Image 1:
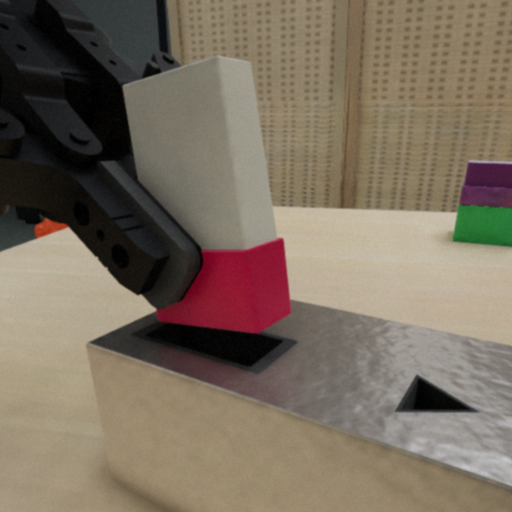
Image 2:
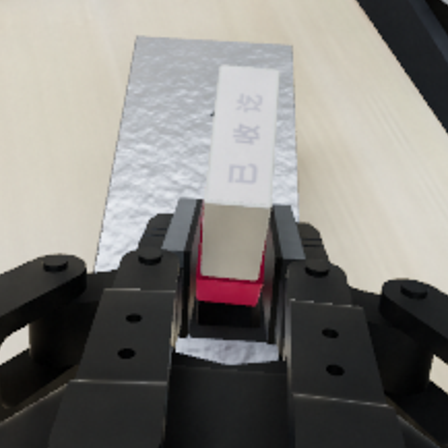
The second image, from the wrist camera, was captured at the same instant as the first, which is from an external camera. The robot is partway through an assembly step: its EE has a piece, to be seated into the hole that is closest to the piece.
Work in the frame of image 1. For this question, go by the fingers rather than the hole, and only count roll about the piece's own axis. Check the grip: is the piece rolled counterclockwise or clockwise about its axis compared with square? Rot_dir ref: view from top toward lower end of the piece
Clockwise
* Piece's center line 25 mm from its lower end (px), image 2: (235, 209)

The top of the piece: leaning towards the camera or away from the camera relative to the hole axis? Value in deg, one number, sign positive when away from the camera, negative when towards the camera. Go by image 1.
6

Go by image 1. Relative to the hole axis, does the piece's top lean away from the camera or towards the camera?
Away
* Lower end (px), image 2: (231, 241)
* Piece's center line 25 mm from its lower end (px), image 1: (209, 233)
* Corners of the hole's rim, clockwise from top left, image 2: (203, 208), (261, 212), (260, 328), (195, 324)
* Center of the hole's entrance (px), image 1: (213, 337)
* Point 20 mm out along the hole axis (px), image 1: (209, 276)

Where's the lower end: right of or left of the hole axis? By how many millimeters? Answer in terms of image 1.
3.3 mm right

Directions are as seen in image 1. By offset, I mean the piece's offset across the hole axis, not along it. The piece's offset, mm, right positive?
3.3 mm
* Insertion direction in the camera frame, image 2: [-0.03, 0.56, 0.83]
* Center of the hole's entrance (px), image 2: (230, 264)
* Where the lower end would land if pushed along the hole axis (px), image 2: (230, 253)
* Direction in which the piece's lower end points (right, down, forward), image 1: [0.11, 0.93, 0.34]

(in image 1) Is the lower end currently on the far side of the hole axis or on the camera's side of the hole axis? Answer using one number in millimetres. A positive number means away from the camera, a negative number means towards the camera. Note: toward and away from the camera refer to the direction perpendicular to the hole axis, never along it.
-2.4
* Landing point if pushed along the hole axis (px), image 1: (224, 340)
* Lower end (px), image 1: (223, 317)
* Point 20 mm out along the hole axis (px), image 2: (234, 233)

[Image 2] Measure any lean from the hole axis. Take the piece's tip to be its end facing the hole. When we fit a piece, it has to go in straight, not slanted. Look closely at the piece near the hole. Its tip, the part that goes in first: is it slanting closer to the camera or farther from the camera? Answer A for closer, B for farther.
B
